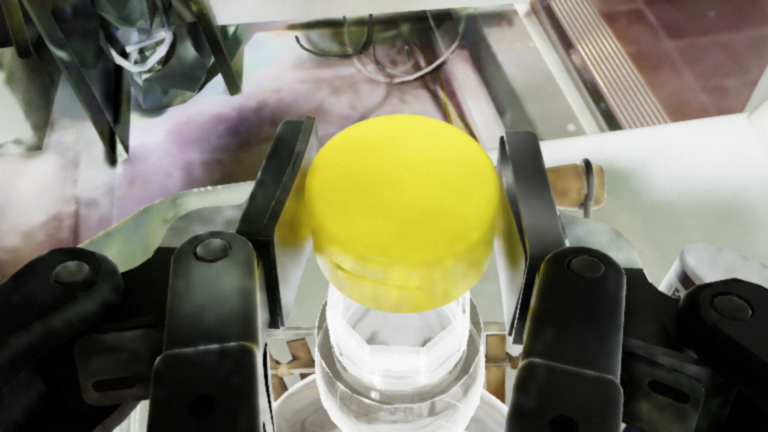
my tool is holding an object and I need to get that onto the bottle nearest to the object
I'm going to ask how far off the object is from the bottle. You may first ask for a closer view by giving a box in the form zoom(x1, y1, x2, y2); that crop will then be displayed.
zoom(250, 142, 540, 432)
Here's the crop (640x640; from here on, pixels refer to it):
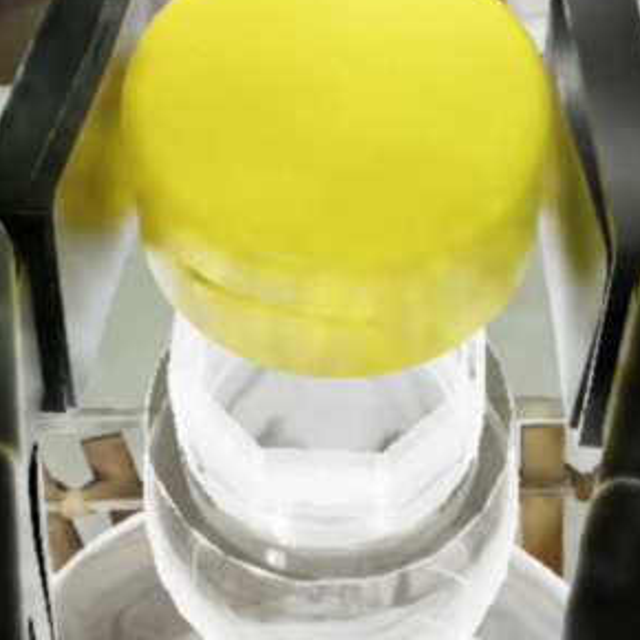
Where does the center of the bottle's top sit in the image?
[328, 324]
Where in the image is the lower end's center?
[337, 206]
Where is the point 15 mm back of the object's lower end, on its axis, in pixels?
[335, 95]
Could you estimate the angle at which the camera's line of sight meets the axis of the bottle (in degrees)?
32.3 degrees
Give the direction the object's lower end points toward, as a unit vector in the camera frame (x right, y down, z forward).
[0.03, 0.60, 0.80]
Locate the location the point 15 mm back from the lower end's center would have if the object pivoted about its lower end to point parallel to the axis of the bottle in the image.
[338, 93]
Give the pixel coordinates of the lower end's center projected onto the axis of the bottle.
[328, 278]
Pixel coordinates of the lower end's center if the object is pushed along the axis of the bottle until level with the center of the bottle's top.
[336, 252]
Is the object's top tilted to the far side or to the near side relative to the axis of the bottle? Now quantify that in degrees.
near side, 1.0 degrees
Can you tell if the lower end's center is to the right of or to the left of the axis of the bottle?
right
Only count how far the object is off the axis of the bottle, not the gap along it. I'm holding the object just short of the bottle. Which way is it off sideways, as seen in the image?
Right.
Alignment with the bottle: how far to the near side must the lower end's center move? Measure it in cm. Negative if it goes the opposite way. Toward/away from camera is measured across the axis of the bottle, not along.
0.76
